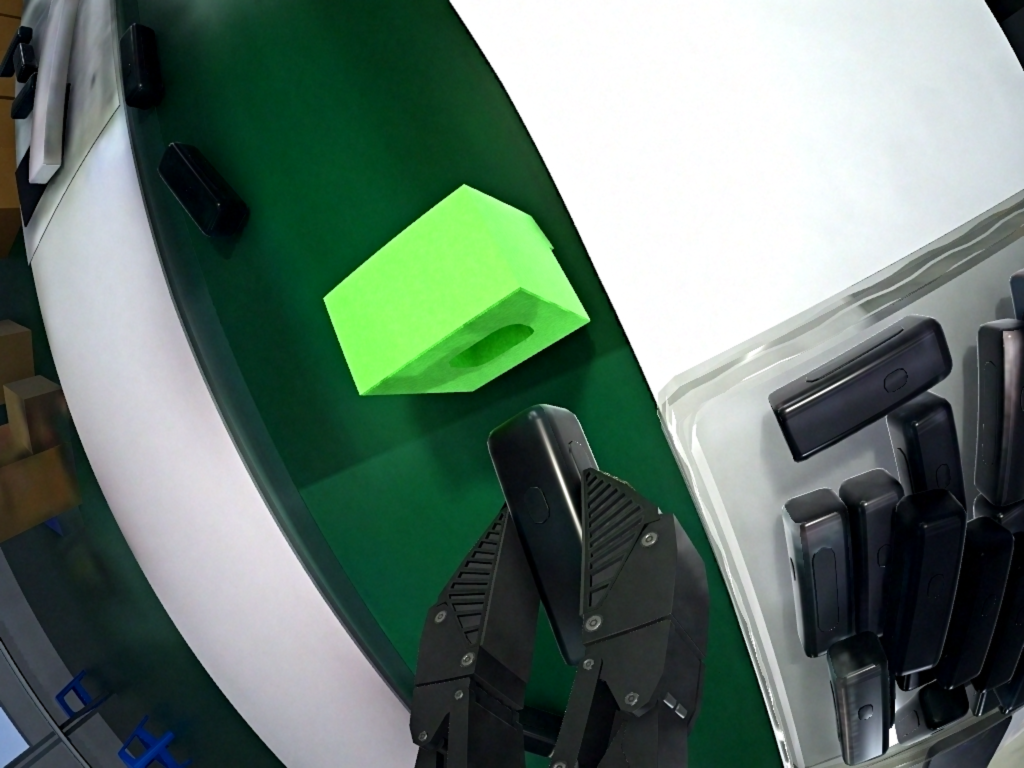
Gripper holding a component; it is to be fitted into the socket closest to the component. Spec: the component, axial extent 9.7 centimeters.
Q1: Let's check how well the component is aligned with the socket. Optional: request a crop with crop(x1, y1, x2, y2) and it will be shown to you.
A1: crop(370, 300, 770, 700)
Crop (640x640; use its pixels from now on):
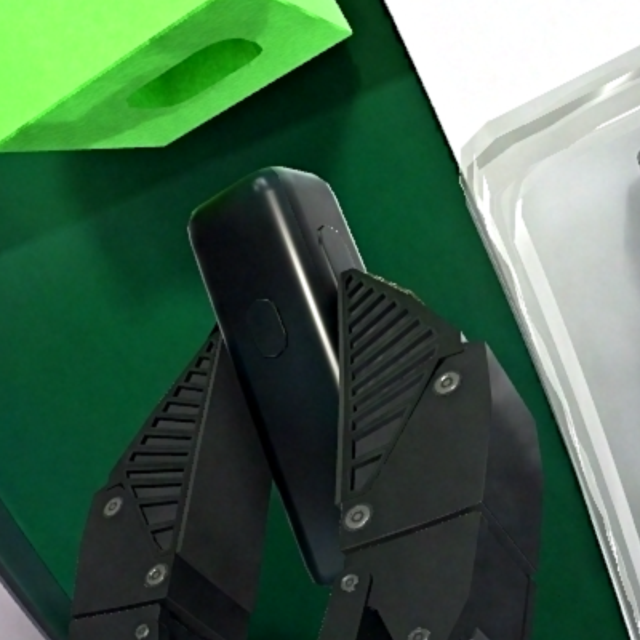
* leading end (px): (253, 192)
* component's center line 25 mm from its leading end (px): (288, 282)
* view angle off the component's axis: 70.0°
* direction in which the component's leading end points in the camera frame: [-0.32, -0.85, 0.42]
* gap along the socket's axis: 34 mm
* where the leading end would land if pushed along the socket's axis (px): (196, 75)
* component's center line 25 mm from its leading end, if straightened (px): (297, 281)
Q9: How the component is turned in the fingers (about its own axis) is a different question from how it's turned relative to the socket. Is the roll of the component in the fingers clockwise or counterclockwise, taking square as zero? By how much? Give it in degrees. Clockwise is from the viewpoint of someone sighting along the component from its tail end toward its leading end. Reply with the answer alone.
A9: 7.9° counterclockwise
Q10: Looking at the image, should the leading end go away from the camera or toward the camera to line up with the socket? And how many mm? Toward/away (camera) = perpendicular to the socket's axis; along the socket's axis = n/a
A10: 0 mm
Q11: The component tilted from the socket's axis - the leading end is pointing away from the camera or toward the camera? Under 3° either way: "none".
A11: away
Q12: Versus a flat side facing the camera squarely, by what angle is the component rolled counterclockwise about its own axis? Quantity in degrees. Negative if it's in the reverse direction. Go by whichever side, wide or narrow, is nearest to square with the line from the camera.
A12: 29.9
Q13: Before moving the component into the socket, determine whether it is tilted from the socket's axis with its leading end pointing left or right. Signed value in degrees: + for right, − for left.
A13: 5.1
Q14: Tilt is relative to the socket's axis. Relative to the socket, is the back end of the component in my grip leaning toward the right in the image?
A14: No
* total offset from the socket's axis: 0 mm
